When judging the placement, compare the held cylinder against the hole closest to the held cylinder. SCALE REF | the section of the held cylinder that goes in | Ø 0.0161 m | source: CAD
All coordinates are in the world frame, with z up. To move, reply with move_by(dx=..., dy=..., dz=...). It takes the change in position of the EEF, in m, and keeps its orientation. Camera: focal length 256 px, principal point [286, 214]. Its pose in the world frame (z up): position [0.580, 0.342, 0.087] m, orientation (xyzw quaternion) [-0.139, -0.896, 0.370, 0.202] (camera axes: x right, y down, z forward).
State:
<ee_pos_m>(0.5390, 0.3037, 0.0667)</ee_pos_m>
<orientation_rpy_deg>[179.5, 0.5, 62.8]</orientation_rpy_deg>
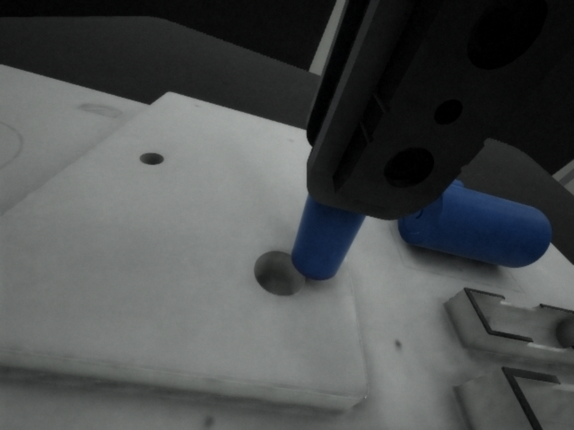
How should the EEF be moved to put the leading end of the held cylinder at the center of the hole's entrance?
move_by(dx=0.0109, dy=-0.0013, dz=-0.0046)
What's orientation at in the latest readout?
[179.5, 0.5, 62.8]
